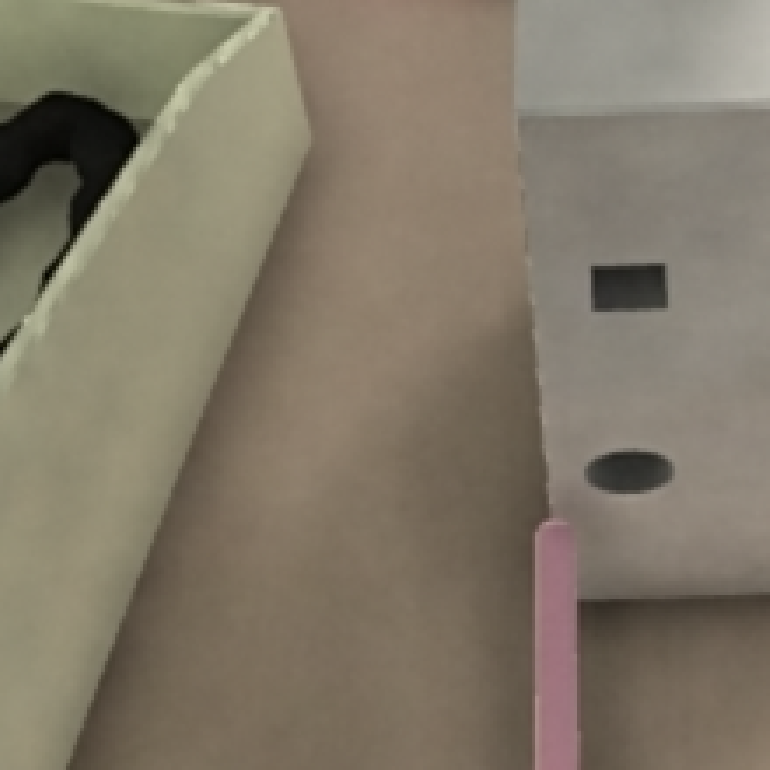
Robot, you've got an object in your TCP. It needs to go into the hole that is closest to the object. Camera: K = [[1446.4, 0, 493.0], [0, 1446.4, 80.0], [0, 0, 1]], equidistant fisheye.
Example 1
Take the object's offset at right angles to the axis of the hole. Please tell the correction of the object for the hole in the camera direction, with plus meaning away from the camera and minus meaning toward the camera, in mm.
-8 mm
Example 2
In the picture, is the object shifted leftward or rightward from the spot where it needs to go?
It's shifted leftward.
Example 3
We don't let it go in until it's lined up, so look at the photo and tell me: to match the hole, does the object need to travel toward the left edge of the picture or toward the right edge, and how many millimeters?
Toward the right edge, 8 mm
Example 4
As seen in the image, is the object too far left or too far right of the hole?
Too far left
